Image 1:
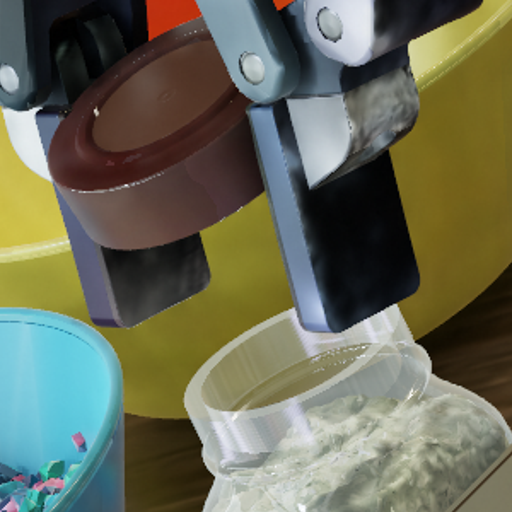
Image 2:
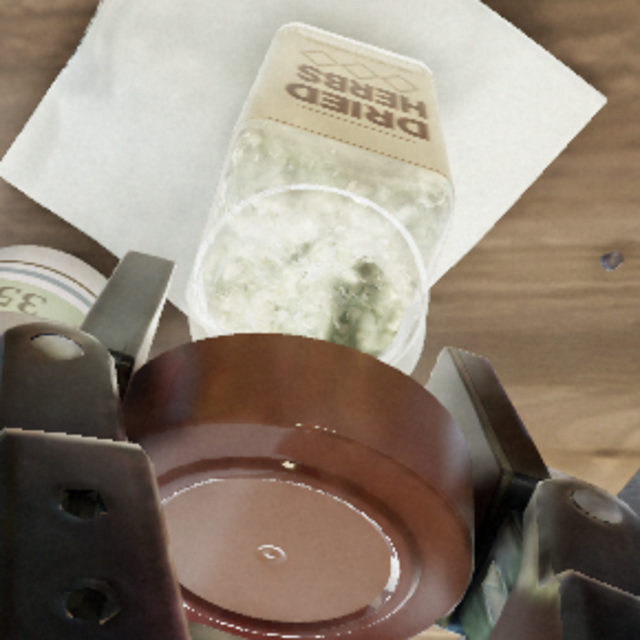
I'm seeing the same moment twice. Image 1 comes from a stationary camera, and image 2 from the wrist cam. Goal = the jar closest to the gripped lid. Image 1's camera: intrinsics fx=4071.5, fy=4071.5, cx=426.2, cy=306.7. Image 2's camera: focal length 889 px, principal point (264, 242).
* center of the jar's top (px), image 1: (291, 356)
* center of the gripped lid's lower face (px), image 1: (206, 156)
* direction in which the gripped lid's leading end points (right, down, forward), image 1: [0.47, 0.73, 0.49]
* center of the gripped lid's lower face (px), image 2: (284, 466)
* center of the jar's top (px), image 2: (305, 325)
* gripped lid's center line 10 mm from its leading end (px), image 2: (273, 536)
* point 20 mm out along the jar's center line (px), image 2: (294, 402)
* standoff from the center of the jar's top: 36.1 mm
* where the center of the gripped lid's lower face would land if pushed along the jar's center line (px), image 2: (306, 311)
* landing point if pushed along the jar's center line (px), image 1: (298, 347)
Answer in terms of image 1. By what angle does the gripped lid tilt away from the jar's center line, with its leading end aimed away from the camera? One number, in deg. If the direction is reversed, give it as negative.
7
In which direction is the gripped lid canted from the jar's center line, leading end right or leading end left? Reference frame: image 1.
right
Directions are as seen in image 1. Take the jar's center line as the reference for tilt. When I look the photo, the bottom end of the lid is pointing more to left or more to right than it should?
right
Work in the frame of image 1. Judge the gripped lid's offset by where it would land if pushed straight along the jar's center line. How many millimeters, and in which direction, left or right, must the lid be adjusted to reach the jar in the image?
1.6 mm, left
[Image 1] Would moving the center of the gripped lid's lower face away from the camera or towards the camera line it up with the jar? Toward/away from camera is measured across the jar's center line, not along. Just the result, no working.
towards
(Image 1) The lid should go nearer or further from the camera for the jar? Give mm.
Nearer, 2.1 mm.
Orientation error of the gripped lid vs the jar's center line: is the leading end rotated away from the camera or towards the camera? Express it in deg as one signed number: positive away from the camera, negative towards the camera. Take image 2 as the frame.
-10
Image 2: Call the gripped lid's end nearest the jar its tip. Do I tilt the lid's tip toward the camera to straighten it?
No.
